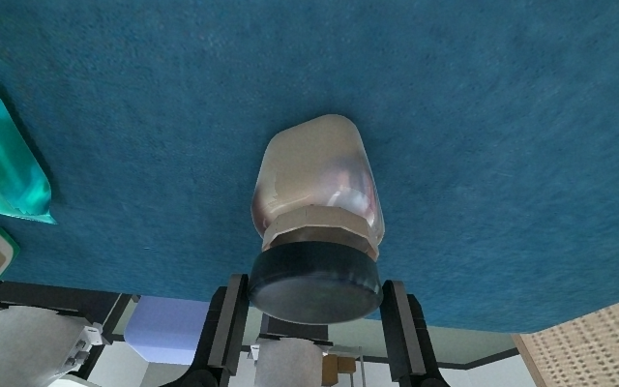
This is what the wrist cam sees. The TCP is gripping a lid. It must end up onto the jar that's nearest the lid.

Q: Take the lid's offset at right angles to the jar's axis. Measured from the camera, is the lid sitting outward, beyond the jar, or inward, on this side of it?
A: Outward
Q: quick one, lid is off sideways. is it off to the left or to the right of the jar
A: to the left
